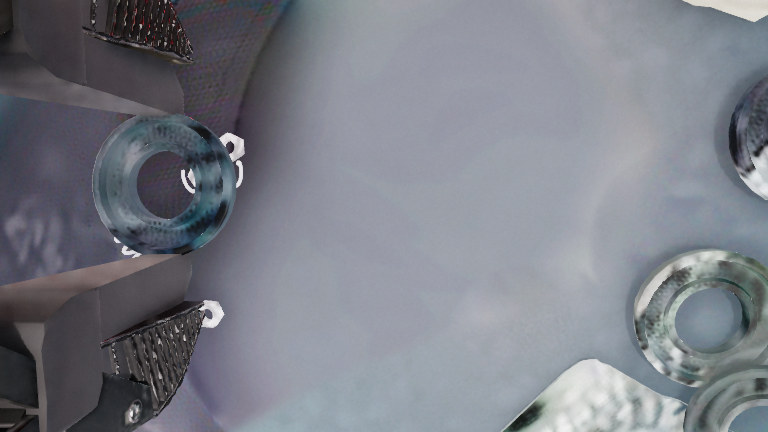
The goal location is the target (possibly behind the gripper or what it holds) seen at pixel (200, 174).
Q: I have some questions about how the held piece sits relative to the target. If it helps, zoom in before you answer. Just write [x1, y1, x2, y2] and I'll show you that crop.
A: [30, 50, 270, 290]
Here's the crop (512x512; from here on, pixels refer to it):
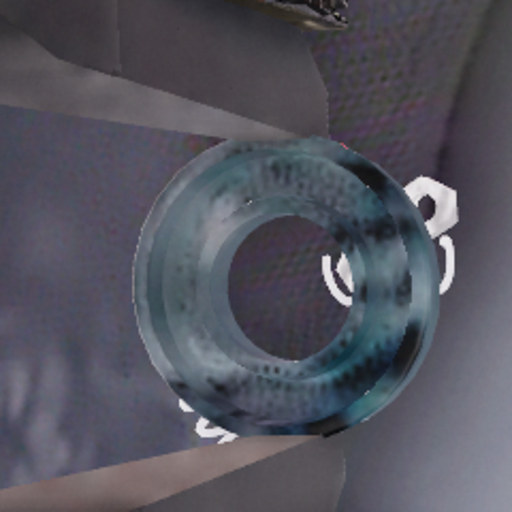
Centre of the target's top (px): (364, 265)
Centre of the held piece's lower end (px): (296, 288)
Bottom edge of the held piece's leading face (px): (302, 437)
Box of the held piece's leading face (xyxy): [155, 137, 441, 436]
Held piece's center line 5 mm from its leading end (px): (280, 287)
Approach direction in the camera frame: [0.12, -0.08, 0.99]
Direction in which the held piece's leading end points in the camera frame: [0.10, -0.05, 0.99]
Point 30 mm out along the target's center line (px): (267, 266)
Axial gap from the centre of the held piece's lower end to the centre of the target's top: 6.0 mm
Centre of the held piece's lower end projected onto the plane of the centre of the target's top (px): (314, 287)
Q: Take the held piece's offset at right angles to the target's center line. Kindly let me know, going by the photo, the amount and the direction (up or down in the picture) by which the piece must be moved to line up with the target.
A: Up, 3.3 mm
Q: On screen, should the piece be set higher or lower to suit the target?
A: higher
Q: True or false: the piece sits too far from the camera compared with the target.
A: True
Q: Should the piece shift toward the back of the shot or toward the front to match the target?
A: Toward the front
